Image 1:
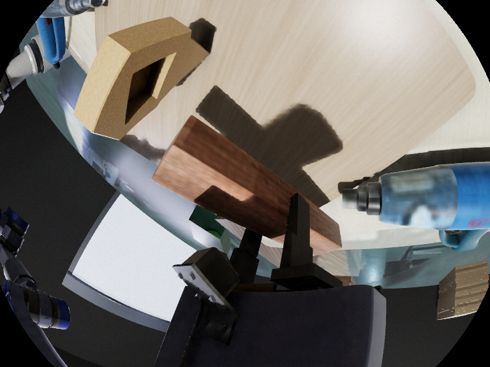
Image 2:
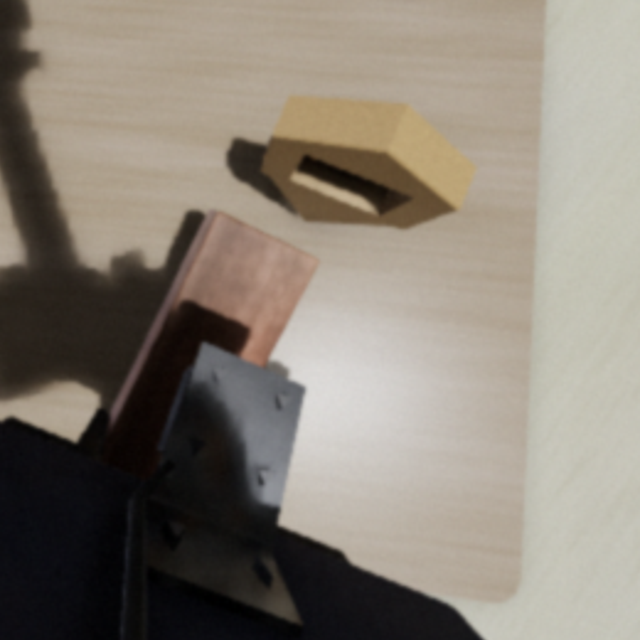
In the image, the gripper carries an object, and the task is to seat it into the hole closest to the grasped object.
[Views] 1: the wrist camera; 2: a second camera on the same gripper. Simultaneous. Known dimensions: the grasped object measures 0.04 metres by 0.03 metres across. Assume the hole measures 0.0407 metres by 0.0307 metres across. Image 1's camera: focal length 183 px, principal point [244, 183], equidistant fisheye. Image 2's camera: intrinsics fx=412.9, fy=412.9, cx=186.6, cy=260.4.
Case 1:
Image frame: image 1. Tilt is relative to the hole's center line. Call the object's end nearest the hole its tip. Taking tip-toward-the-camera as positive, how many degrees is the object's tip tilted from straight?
8.1 degrees
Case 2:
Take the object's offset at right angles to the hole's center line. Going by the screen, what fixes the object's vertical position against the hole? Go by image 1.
Bring it higher
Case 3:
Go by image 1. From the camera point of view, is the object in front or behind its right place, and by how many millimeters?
Behind, 16.0 mm
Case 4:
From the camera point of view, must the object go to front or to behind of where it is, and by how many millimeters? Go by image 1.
To front, 16.0 mm
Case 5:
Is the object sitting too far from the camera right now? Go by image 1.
Yes
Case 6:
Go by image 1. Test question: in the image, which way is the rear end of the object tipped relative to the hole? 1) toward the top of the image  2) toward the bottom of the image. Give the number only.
1
